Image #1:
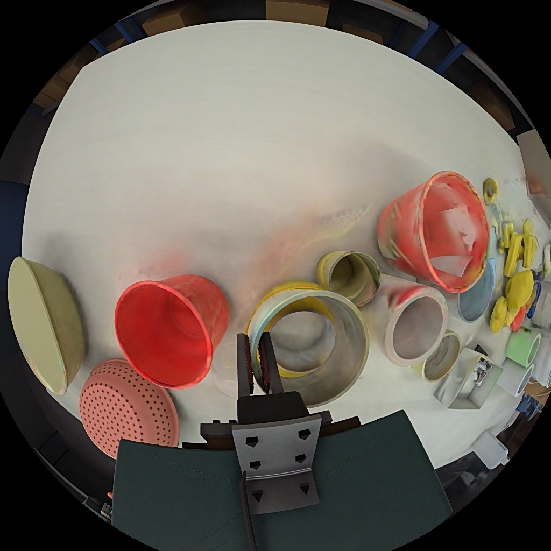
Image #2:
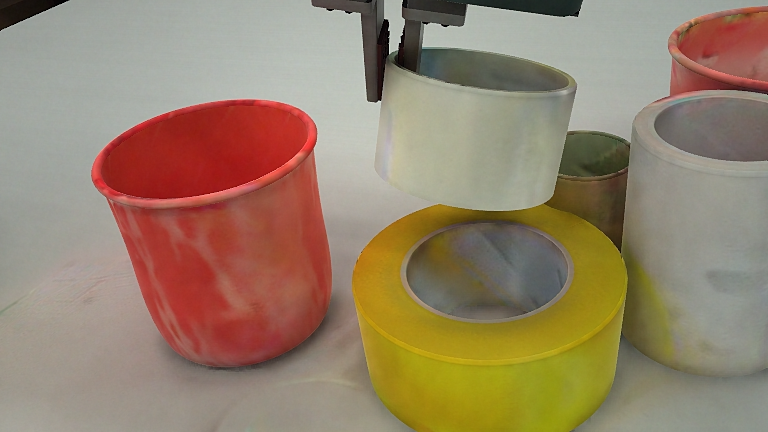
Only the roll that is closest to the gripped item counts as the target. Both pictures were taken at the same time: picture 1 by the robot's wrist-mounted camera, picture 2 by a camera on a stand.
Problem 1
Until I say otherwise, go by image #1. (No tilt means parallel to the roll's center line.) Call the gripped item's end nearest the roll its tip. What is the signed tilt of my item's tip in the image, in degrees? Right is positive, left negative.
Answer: -13°
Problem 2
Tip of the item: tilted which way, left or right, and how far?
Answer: 13° to the left
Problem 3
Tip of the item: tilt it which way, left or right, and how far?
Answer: 13° to the right
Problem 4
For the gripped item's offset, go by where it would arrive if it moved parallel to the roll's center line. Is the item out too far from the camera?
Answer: No
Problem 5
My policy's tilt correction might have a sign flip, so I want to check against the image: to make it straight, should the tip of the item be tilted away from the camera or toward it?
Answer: The tip should be tilted toward the camera.
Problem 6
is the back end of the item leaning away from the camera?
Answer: no
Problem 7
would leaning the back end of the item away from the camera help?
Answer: yes
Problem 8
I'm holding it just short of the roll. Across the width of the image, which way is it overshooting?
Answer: To the left.
